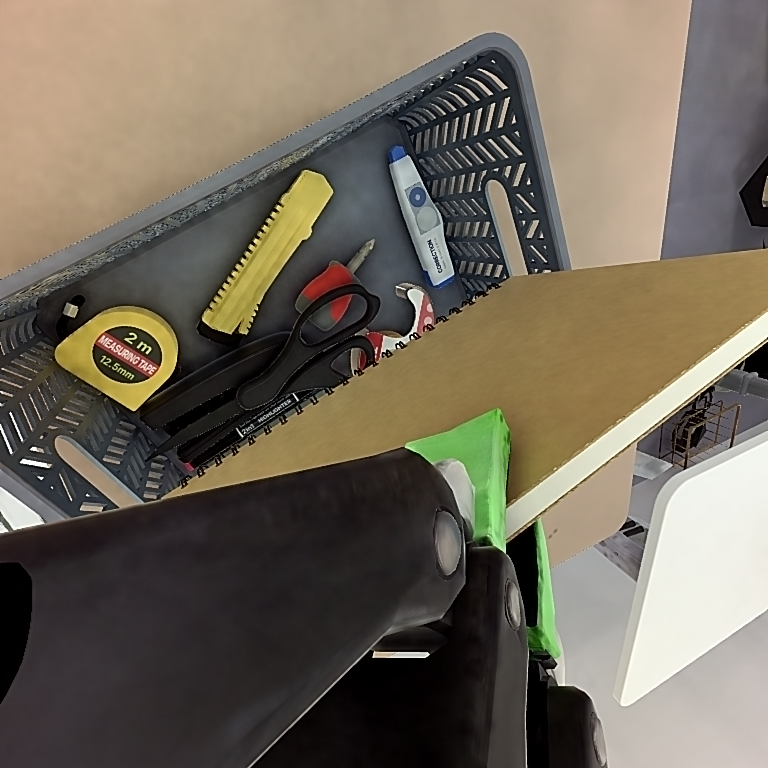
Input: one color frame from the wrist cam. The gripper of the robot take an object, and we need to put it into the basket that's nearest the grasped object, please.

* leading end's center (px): (351, 381)
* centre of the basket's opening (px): (353, 377)
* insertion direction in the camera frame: [-0.39, -0.34, 0.86]
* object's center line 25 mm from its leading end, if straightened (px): (368, 398)
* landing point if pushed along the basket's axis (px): (350, 379)
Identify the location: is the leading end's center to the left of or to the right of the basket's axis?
left
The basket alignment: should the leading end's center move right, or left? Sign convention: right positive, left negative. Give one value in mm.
1.7
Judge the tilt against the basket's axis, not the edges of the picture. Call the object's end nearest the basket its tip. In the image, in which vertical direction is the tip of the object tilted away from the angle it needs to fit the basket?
Down
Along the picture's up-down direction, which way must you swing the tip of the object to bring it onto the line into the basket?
Upward
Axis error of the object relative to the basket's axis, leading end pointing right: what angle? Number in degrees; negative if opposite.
4
